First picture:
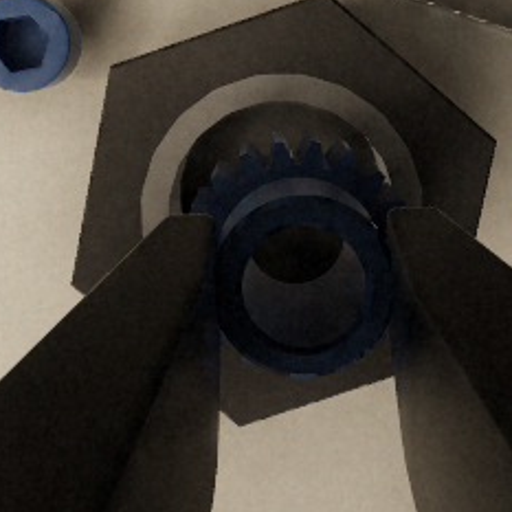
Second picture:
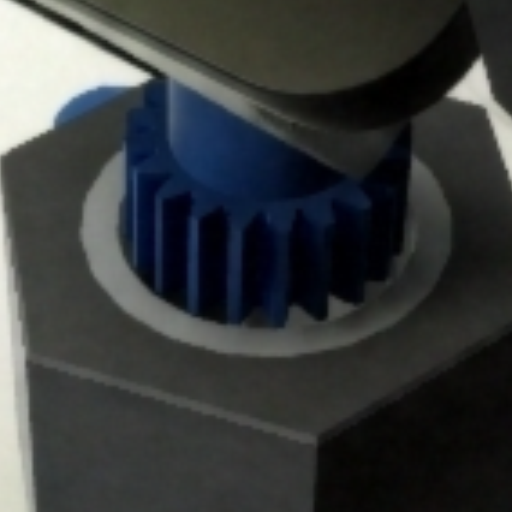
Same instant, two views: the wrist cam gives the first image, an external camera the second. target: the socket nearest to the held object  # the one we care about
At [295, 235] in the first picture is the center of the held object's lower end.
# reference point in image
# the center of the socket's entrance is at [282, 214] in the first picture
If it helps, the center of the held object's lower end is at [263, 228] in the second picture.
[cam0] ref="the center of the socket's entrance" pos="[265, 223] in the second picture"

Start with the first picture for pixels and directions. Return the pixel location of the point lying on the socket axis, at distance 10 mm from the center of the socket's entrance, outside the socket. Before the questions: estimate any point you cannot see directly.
[282, 234]
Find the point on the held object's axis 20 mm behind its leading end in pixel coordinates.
[303, 286]
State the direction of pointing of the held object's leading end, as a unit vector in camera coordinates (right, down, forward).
[-0.01, -0.08, 1.00]
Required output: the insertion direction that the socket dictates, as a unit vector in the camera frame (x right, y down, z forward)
[0.01, -0.08, 1.00]
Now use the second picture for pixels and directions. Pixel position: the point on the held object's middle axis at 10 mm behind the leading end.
[268, 136]
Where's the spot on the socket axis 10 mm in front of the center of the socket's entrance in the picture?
[268, 131]
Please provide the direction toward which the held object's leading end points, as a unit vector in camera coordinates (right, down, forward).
[0.04, 0.69, 0.72]
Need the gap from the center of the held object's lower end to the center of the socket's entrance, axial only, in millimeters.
2 mm
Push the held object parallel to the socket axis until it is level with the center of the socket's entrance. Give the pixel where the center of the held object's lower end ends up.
[263, 243]
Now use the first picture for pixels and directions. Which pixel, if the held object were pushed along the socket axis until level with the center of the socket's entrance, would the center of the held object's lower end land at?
[294, 232]
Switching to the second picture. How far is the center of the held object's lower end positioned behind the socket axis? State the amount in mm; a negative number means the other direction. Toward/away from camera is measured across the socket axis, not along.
-2
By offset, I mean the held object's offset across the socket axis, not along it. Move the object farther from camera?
Yes
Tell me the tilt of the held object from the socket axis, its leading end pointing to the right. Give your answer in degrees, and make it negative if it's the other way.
-0.8
